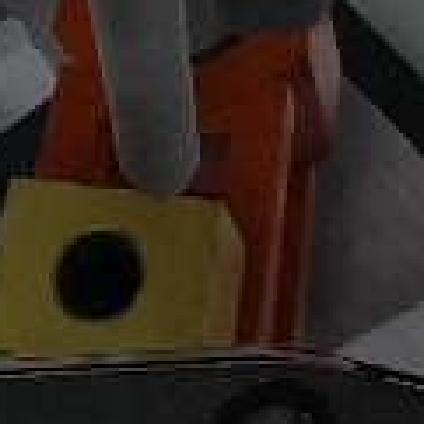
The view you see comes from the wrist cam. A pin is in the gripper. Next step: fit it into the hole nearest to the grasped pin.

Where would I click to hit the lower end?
(162, 178)

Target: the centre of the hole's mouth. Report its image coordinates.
(98, 274)

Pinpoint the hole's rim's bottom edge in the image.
(97, 319)

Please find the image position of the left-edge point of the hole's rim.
(56, 276)

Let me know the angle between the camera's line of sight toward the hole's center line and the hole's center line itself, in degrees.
22°

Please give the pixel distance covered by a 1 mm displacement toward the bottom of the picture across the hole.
9.9

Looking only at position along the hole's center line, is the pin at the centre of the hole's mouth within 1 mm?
no

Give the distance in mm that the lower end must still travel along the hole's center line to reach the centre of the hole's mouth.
7 mm

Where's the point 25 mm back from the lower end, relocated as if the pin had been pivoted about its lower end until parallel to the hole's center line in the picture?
(104, 74)

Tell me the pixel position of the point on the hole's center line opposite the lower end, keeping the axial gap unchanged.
(82, 254)

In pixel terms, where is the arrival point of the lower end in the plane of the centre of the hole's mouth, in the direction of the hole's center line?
(174, 200)

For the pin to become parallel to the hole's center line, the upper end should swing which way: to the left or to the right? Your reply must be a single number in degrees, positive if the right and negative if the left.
-7

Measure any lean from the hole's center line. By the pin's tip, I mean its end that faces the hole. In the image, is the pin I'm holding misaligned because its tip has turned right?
No

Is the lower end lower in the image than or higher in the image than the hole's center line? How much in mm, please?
higher, 7 mm

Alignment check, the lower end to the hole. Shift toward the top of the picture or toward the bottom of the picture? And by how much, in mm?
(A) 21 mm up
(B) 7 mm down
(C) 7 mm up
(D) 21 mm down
B

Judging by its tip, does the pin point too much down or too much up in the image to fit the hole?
down

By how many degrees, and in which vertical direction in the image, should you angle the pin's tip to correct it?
11° up
